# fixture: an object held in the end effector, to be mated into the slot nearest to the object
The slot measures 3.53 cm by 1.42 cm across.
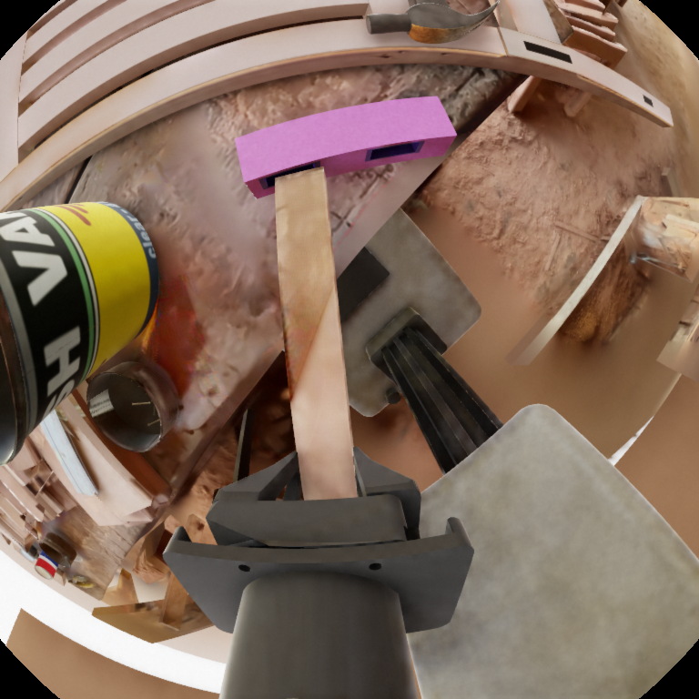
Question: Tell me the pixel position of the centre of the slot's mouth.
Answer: [290, 175]

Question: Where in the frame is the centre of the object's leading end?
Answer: [300, 175]

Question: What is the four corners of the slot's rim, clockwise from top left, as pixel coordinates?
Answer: [263, 178], [314, 163], [316, 172], [268, 187]

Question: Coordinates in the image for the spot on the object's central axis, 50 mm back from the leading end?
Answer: [305, 240]

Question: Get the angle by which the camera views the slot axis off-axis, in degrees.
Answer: 62°

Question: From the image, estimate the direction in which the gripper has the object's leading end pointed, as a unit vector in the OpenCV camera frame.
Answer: [-0.11, -0.99, 0.05]

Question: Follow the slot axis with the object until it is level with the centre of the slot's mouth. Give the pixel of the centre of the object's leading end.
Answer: [299, 172]

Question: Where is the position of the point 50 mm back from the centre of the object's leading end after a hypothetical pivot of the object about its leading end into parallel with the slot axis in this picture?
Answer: [319, 241]

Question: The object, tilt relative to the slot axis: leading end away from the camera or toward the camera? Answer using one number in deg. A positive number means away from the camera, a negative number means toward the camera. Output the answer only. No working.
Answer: 8

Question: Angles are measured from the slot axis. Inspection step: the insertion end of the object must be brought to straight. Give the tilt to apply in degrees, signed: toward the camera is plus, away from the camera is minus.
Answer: 8°

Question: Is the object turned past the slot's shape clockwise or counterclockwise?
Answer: counterclockwise

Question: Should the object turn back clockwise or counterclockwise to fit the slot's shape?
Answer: clockwise

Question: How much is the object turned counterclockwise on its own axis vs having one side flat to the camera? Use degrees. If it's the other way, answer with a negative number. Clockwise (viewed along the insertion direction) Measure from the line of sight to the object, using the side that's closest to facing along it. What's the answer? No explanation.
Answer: 12

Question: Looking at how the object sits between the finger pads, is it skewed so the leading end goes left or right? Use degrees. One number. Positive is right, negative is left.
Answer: -2

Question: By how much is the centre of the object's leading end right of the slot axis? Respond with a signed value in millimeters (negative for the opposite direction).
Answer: 6.5

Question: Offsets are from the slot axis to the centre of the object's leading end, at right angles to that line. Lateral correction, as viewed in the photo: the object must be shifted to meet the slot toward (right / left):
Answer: Left

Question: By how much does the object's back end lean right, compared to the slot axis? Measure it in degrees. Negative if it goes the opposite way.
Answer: -10
